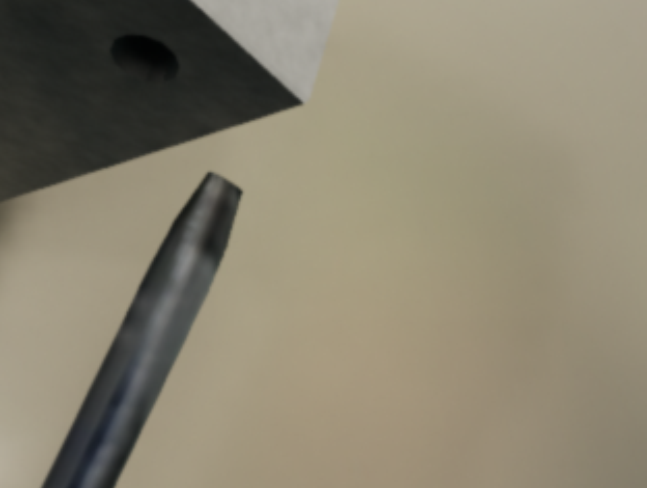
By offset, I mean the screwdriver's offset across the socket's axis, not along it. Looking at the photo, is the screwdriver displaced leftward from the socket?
No
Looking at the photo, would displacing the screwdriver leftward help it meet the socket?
Yes
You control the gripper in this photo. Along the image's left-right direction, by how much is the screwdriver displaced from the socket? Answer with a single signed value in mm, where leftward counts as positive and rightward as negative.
-9.8 mm
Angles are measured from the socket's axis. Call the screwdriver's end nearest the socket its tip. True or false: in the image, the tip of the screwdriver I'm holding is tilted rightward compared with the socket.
True
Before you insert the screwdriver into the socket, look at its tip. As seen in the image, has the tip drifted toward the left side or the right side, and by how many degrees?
The right side, 7 degrees
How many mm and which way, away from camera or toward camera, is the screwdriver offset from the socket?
3.7 mm toward the camera.
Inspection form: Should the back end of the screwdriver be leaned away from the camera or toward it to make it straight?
The back end should be leaned 12° toward the camera.
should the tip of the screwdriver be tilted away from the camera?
yes
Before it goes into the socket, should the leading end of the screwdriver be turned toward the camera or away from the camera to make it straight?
away
